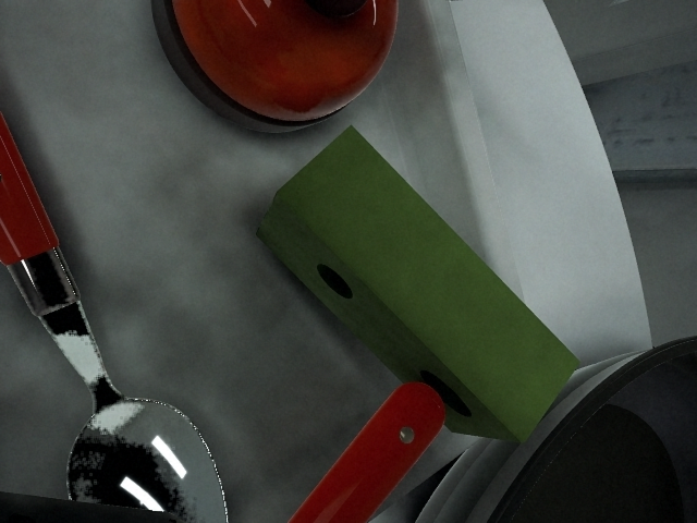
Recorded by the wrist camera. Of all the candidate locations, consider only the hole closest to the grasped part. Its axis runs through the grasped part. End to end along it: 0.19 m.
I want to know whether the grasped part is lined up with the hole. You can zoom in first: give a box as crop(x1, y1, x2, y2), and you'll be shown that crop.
crop(300, 283, 540, 523)
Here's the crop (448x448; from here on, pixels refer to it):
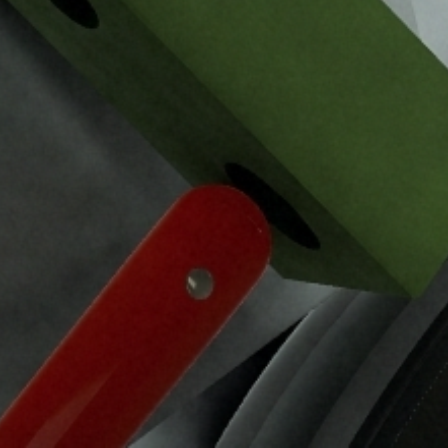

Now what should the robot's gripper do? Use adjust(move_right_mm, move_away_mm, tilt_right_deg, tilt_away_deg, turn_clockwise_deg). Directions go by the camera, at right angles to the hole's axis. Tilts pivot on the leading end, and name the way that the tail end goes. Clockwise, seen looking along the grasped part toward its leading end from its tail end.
adjust(3.1, -3.9, 0, 1, 0)
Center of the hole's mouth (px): [271, 206]
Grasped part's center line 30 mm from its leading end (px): [128, 350]
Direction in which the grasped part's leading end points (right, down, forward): [0.66, -0.66, 0.36]
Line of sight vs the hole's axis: 73°

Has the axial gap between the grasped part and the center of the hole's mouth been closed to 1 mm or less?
Yes
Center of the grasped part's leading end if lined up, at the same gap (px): [269, 208]
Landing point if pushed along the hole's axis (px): [251, 198]
